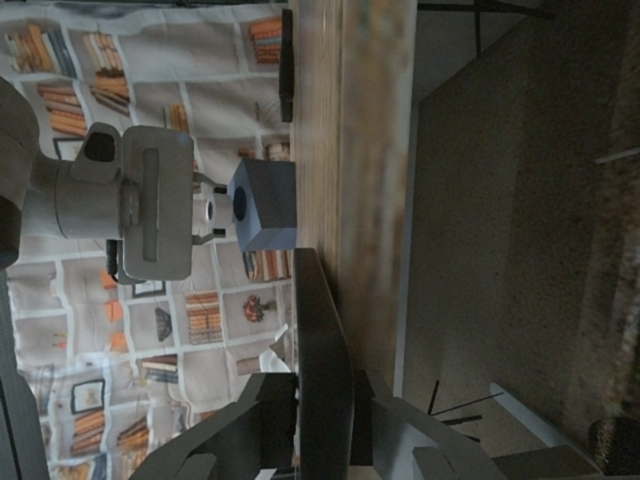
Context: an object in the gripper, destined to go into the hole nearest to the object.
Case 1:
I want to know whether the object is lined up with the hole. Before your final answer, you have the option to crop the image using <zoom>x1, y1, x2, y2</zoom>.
<zoom>190, 170, 290, 270</zoom>
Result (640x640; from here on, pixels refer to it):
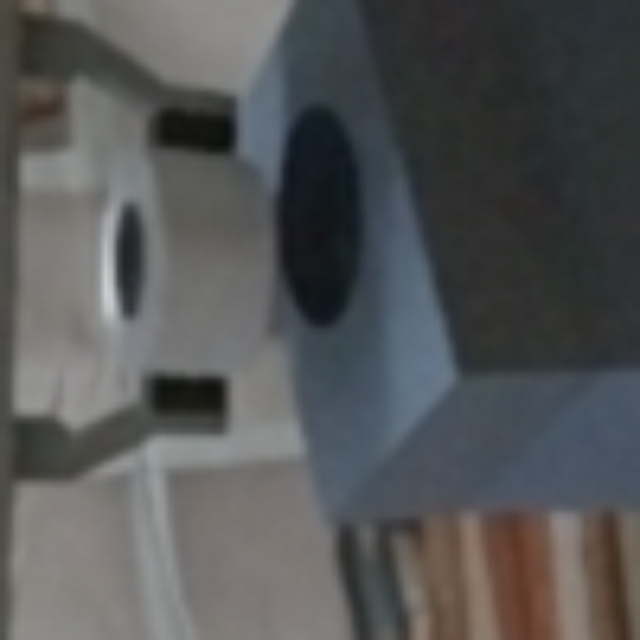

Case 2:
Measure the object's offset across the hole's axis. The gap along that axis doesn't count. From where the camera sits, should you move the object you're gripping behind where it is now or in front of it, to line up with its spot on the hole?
In front

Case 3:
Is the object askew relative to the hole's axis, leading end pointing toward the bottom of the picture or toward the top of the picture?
down

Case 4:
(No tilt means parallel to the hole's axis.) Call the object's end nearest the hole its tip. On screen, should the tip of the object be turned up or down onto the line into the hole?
up
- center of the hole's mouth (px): (317, 217)
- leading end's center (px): (239, 267)
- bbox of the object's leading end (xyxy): [206, 157, 275, 376]
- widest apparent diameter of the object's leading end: 219 px
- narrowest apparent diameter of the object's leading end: 69 px
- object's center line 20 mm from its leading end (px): (151, 261)
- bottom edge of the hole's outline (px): (319, 329)
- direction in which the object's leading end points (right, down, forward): [0.77, 0.00, 0.63]
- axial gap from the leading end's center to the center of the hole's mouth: 15 mm
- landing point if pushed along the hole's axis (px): (299, 268)
